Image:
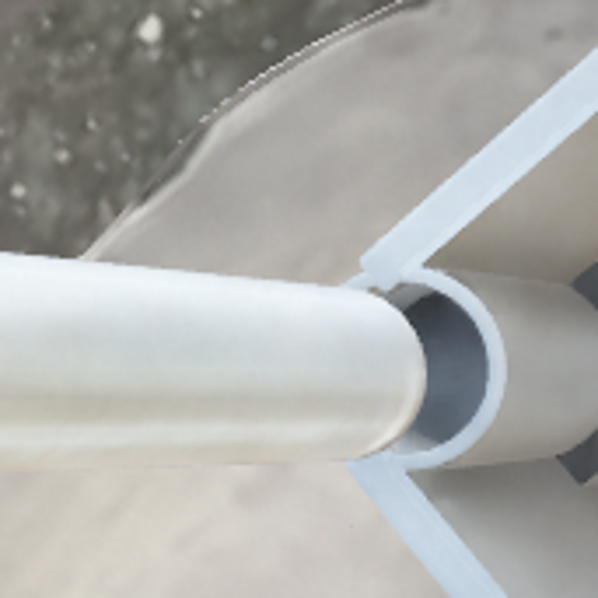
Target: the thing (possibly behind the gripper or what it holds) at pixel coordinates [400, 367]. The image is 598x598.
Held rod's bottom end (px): (340, 374)
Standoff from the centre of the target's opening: 18.2 mm
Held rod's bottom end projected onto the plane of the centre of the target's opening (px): (424, 373)
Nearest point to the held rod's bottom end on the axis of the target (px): (316, 367)
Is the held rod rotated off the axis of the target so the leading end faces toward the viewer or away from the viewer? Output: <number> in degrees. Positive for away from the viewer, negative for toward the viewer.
1
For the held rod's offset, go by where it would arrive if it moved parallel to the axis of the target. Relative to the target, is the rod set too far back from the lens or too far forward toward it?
Too far forward toward the lens, 2.0 mm.
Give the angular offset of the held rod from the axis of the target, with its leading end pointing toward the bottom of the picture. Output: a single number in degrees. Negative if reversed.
1
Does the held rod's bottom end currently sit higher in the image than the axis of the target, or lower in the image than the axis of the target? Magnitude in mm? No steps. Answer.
Lower, 0.5 mm
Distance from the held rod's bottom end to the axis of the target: 2.1 mm
